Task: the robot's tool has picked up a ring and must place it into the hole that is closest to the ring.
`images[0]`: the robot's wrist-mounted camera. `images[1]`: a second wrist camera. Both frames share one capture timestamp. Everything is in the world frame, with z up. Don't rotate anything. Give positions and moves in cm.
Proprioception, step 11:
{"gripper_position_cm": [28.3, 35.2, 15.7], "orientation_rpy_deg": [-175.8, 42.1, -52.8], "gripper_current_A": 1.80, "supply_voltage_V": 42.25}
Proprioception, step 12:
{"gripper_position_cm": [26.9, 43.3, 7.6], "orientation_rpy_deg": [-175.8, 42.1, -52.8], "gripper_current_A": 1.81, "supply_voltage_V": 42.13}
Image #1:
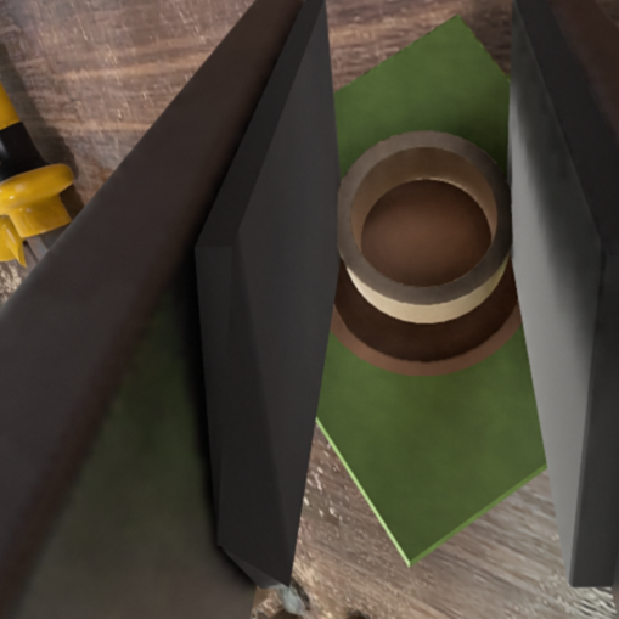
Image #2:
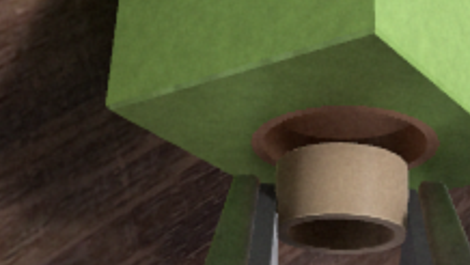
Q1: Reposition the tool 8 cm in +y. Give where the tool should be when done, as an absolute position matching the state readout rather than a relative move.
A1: [26.9, 51.3, 7.6]
